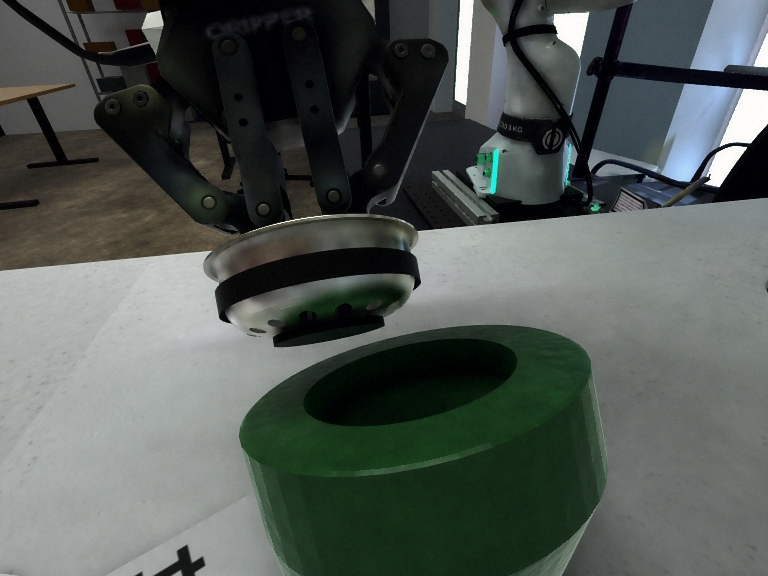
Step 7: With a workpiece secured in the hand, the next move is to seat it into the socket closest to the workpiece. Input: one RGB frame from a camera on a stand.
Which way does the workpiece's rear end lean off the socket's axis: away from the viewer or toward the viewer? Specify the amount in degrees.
17° away

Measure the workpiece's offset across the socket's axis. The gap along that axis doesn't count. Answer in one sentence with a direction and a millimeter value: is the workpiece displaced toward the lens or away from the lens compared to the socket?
It is displaced 8.9 mm away from the lens.

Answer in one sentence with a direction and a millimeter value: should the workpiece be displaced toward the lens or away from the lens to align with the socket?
It should be displaced 8.9 mm toward the lens.

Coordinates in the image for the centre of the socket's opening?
(407, 372)

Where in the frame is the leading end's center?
(330, 336)

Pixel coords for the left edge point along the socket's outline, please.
(303, 399)

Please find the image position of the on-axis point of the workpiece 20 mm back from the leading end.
(321, 285)

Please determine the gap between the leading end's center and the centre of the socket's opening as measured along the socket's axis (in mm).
18.3

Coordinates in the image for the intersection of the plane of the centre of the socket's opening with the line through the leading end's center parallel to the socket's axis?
(342, 381)

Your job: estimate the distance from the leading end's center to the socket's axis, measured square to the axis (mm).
26.2
